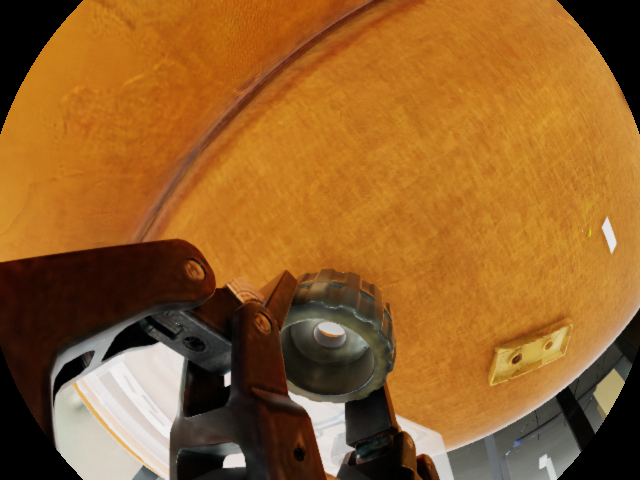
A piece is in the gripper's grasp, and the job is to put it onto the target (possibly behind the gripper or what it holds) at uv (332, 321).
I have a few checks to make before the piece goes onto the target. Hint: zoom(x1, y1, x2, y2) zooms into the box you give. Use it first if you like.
zoom(240, 230, 440, 430)
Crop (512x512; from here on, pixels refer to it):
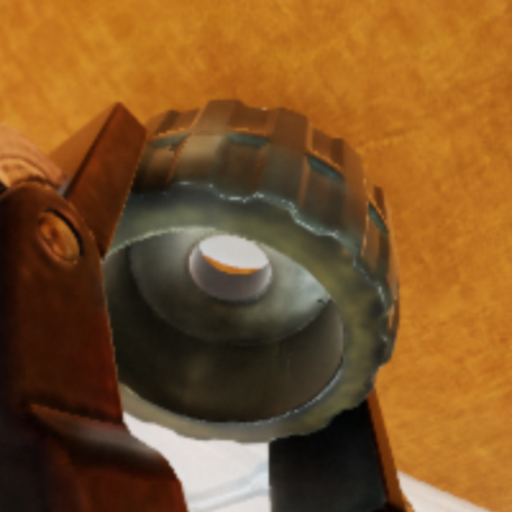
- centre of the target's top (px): [237, 232]
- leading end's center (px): [237, 241]
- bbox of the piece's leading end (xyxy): [91, 96, 392, 350]
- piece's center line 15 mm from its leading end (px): [224, 286]
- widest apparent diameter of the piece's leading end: 304 px
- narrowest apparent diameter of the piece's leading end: 250 px
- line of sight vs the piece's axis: 34 degrees
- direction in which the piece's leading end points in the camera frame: [0.19, -0.21, 0.96]
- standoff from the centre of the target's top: 2 mm
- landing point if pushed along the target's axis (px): [239, 234]

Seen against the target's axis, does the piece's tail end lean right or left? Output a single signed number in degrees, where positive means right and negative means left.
+1

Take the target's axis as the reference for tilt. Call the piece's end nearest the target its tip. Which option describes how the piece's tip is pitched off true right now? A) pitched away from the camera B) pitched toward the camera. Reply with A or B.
A

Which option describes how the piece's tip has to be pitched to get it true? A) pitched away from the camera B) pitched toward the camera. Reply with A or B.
B
